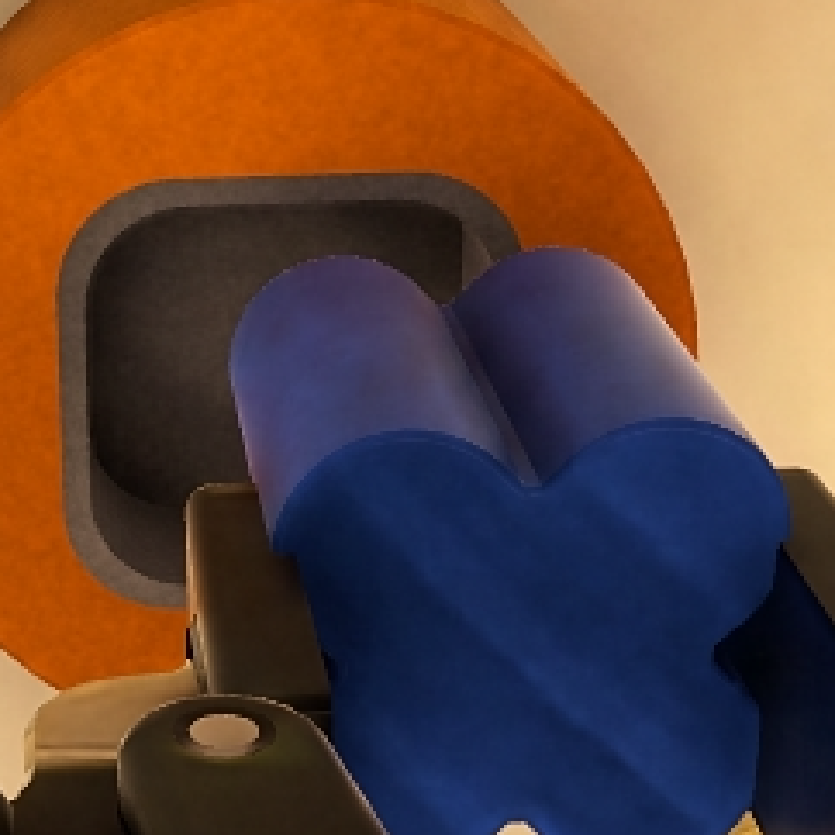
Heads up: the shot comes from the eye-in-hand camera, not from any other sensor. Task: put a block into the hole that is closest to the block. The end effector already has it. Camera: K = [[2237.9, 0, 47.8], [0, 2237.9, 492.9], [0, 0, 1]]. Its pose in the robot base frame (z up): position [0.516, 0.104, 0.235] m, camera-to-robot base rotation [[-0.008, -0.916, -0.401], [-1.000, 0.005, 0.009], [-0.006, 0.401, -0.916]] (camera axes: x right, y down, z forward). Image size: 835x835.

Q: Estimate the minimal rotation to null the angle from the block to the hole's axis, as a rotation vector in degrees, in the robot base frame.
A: [-1, 0, 0]
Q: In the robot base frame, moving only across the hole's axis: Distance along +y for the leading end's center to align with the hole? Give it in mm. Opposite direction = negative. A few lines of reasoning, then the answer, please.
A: Move right ≈ -11.1 mm, along [0.33, -0.94, 0.00]
Move farther from the camera ≈ -2.6 mm, along [-0.94, -0.33, 0.00]
y: -11.1 × -0.94 + -2.6 × -0.33 = 11.3 mm
Answer: 11.3
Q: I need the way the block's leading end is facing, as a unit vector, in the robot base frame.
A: [0.00, 0.01, -1.00]
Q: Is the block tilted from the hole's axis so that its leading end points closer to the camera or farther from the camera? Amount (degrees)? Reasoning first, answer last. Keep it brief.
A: If it were straight, the block would be seen about 24° from end-on
It's seen about 25° from end-on
Its tail end leans 25 - 24 = 1° farther from the camera, so its leading end points closer to the camera
Answer: closer, 1 degree
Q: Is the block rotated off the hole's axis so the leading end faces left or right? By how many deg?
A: 0 degrees
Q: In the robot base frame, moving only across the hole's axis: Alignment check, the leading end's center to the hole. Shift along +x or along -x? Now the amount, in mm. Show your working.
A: Move right ≈ -11.1 mm, along [0.33, -0.94, 0.00]
Move farther from the camera ≈ -2.6 mm, along [-0.94, -0.33, 0.00]
x: -11.1 × 0.33 + -2.6 × -0.94 = -1.2 mm
Answer: -x, 1.2 mm
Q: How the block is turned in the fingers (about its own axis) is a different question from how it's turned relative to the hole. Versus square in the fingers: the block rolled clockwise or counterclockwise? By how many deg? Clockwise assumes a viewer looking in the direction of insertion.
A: 0 degrees
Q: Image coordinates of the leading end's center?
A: [437, 448]
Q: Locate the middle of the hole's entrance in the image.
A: [289, 399]
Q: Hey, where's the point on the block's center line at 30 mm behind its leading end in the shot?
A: [502, 604]
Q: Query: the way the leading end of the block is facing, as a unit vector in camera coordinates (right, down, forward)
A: [0.00, -0.41, 0.91]
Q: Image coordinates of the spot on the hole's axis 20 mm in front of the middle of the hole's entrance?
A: [311, 485]
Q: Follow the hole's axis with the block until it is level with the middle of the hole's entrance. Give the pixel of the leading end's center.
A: [412, 386]
